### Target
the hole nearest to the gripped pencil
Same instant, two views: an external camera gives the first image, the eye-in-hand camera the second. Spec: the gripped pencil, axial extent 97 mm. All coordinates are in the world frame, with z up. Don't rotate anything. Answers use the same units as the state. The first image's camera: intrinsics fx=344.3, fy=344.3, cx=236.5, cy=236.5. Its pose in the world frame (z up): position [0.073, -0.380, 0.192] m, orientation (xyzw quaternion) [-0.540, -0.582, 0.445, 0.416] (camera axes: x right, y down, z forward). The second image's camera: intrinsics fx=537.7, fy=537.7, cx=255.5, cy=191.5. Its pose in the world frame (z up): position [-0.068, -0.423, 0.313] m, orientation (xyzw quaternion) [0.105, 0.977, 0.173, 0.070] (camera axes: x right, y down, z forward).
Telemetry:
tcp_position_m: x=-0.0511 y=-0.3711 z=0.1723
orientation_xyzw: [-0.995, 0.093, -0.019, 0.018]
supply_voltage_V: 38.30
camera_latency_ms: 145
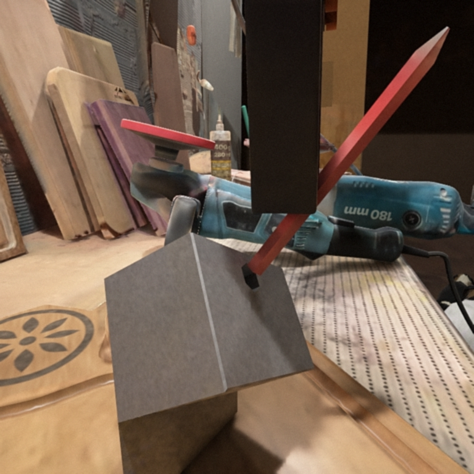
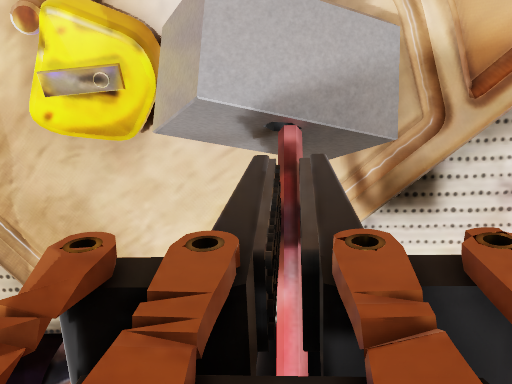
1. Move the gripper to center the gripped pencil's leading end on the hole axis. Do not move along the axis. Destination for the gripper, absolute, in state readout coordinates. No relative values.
x=-0.0484 y=-0.3709 z=0.1707
